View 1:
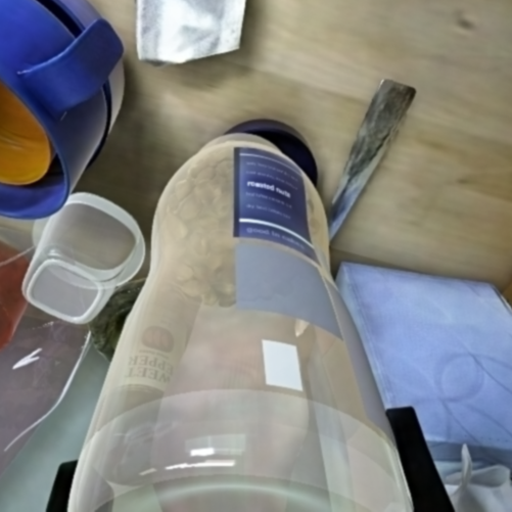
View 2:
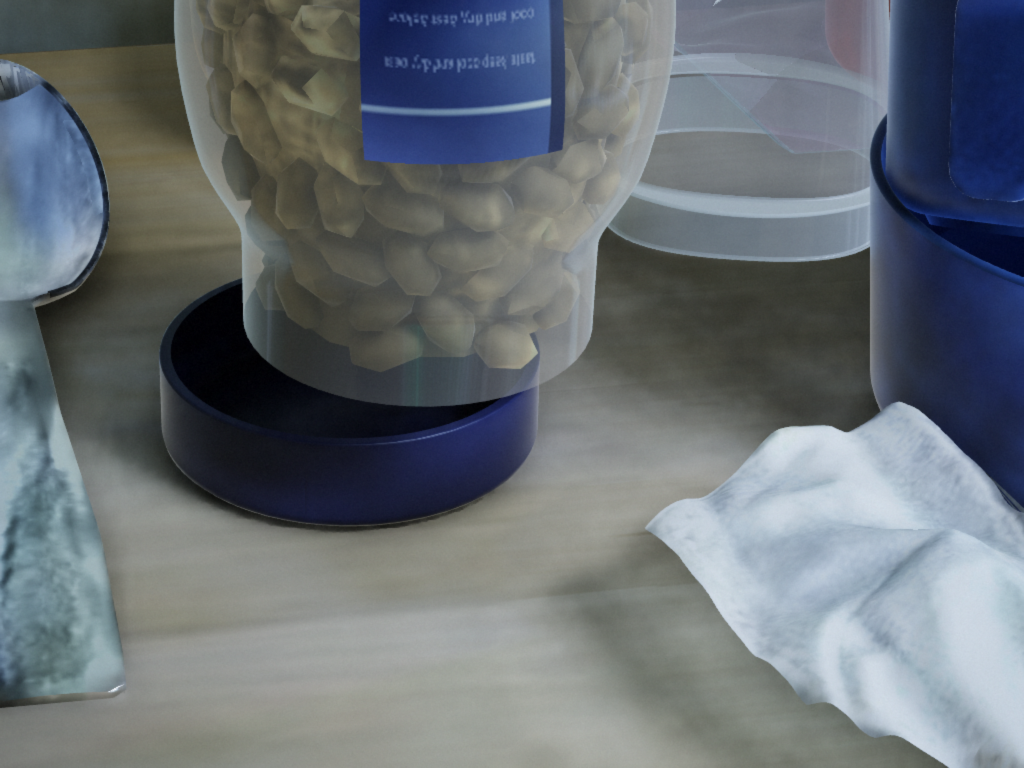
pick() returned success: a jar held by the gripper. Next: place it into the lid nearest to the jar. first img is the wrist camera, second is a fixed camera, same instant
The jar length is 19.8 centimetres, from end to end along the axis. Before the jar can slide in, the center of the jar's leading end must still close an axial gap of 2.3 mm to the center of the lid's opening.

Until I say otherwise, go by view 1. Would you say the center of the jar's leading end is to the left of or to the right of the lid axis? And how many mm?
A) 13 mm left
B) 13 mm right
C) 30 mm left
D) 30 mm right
A
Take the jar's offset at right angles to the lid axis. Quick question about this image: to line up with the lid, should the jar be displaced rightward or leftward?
It should be displaced rightward.
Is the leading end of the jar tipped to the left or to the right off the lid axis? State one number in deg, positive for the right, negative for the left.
0
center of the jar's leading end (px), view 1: (239, 181)
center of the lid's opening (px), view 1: (261, 180)
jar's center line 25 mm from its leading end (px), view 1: (239, 202)
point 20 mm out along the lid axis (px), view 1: (263, 196)
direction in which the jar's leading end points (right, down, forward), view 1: [0.04, -0.51, 0.86]
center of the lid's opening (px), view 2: (350, 347)
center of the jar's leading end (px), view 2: (418, 320)
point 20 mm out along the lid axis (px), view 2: (349, 245)
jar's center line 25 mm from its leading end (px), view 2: (419, 192)
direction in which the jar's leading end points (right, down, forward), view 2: [-0.02, 0.87, 0.49]
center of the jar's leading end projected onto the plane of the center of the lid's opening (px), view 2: (418, 332)
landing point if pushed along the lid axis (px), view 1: (239, 180)
